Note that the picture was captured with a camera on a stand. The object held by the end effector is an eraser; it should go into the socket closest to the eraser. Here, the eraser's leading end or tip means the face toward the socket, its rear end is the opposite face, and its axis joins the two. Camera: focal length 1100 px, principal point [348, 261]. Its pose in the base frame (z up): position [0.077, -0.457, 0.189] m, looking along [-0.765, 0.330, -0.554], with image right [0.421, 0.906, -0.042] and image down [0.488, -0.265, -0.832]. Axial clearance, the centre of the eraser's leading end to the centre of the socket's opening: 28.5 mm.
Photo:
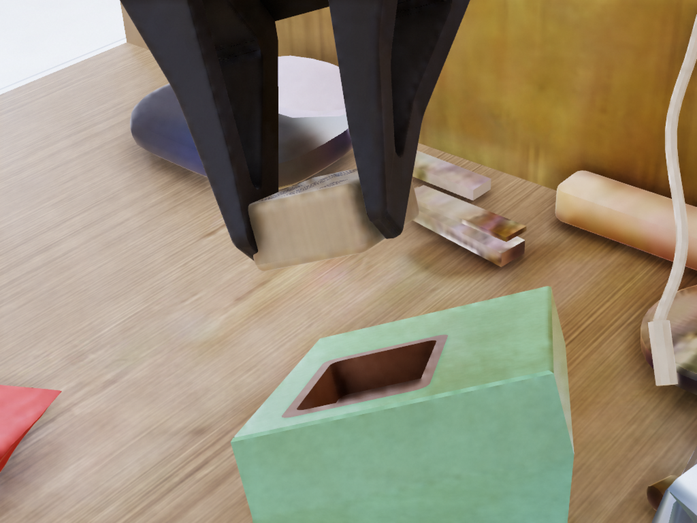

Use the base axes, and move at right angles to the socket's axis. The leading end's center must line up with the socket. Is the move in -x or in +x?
-x
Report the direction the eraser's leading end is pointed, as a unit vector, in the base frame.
[0.46, 0.01, -0.89]
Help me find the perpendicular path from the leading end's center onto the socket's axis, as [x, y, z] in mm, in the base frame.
[-1.1, -1.1, -0.7]
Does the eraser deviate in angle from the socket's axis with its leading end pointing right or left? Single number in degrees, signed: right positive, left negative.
-1
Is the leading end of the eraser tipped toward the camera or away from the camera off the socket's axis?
Away
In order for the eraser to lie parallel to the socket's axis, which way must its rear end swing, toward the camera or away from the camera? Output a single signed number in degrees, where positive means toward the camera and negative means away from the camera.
-2
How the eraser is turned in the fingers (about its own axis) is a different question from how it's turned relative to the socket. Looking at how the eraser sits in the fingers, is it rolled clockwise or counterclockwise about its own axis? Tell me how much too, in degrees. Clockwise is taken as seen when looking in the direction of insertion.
8 degrees clockwise
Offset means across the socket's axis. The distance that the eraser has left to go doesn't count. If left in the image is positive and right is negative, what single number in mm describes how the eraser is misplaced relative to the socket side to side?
-1 mm
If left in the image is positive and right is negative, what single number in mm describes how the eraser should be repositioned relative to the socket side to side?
+1 mm
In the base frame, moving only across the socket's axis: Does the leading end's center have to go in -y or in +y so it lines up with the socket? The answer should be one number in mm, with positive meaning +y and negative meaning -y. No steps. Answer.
-1
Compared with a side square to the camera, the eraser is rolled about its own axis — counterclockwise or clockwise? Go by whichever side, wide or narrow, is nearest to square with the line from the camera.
Clockwise
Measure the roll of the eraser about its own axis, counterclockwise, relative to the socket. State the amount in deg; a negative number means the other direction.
-10
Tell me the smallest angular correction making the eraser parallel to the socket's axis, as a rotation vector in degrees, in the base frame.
[0, -2, 0]
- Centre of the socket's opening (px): [370, 372]
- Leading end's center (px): [343, 243]
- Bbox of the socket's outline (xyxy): [294, 338, 437, 412]
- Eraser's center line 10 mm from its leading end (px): [331, 197]
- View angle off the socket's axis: 78 degrees
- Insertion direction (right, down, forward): [0.26, 0.96, 0.11]
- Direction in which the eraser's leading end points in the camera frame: [0.24, 0.96, 0.15]
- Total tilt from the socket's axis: 2 degrees
